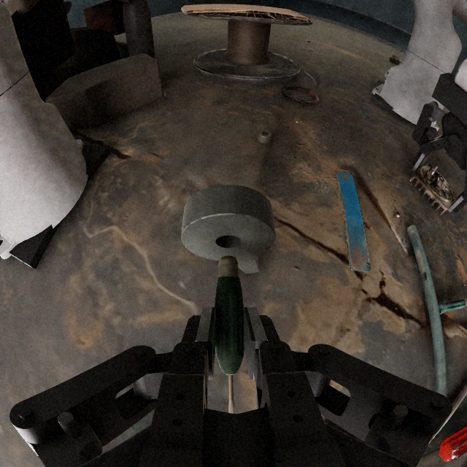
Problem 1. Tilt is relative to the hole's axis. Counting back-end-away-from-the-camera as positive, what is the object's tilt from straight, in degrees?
15 degrees
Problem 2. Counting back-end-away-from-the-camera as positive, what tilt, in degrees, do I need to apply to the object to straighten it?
-15 degrees
